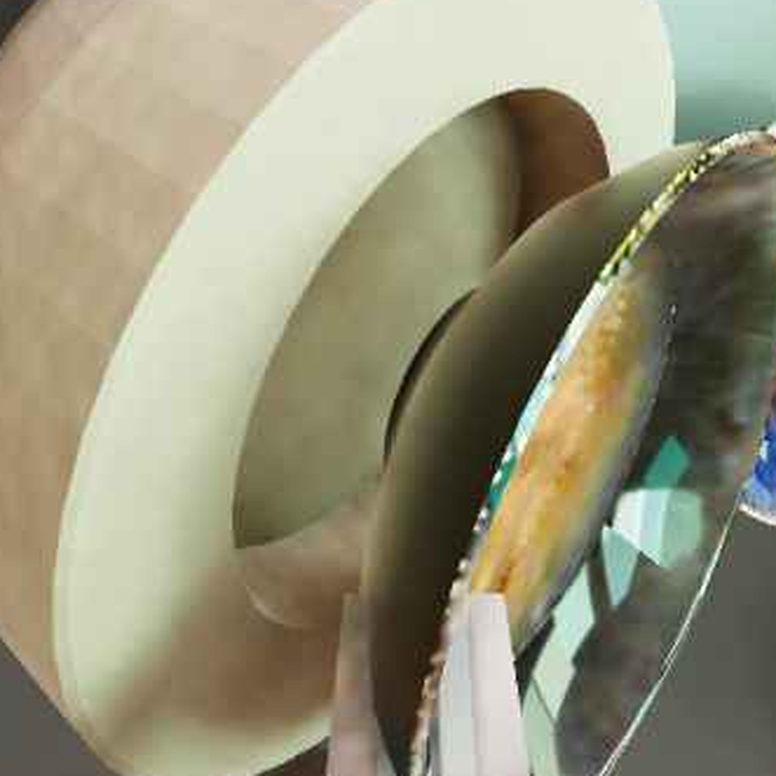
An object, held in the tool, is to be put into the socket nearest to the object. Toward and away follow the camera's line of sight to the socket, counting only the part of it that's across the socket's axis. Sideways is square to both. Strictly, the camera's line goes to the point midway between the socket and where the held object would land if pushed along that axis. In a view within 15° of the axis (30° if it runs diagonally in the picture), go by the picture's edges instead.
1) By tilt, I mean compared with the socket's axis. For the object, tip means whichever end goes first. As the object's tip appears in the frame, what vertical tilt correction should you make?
Tip tilted up

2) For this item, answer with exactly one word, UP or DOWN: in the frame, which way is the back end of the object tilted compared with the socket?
UP

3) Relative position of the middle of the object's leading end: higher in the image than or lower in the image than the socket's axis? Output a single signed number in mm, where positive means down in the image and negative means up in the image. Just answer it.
3.6
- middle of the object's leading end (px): (458, 391)
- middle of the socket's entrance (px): (456, 355)
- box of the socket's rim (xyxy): [232, 88, 610, 628]
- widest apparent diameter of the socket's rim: 602 px
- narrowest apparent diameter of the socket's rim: 271 px
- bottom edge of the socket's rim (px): (299, 629)
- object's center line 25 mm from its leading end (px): (637, 491)
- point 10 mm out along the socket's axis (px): (519, 395)
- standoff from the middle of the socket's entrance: 2.4 mm
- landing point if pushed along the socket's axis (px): (443, 382)
